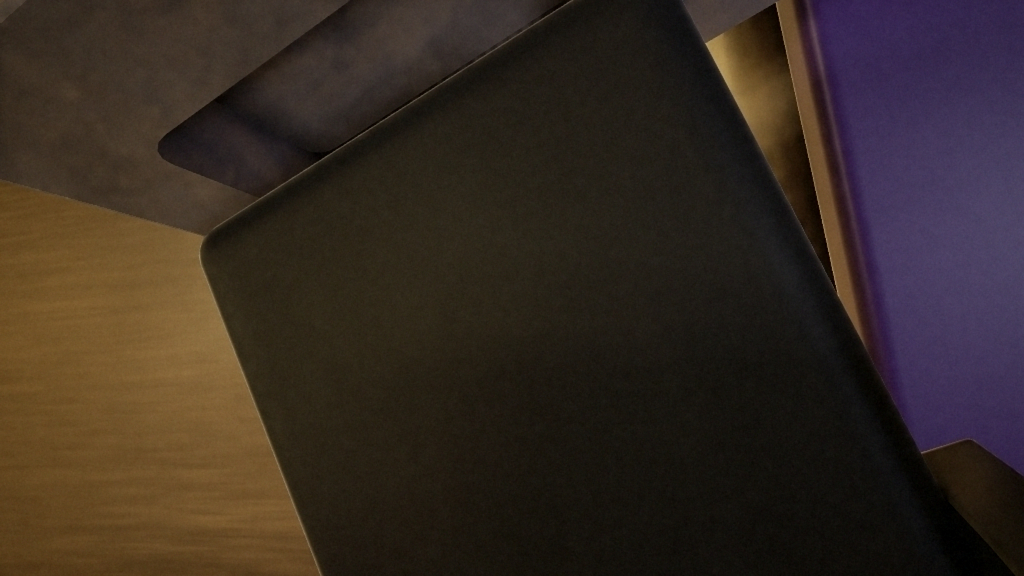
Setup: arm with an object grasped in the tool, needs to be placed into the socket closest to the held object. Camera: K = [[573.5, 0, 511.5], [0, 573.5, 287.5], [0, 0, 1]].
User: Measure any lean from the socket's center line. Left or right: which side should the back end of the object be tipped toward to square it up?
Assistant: Left
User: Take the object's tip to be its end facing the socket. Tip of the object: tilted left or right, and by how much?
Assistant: Left by 2°
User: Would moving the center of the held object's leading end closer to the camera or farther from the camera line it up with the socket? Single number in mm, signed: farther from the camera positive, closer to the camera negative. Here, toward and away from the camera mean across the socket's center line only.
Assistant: 0
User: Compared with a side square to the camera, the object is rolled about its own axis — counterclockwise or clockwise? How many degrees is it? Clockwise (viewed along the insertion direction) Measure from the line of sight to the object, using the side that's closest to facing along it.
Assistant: 16° counterclockwise
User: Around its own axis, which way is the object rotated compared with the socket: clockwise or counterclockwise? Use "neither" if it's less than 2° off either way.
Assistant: neither
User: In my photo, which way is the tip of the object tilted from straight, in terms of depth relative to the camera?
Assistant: Toward the camera
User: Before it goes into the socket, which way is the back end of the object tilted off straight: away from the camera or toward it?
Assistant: The back end is tilted 10° away from the camera.
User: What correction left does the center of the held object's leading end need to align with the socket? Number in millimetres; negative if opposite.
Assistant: 0
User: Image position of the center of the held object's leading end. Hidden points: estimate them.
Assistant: [453, 145]
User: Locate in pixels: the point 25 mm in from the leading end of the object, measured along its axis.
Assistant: [515, 282]
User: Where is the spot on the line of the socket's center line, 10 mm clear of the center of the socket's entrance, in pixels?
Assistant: [450, 139]
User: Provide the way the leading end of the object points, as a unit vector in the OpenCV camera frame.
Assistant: [-0.41, -0.90, 0.12]
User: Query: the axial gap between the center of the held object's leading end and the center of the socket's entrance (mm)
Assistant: 11
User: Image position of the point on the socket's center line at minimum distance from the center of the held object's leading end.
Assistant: [452, 145]
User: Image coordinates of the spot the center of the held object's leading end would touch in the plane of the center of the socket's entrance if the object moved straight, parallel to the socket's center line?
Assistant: [431, 92]
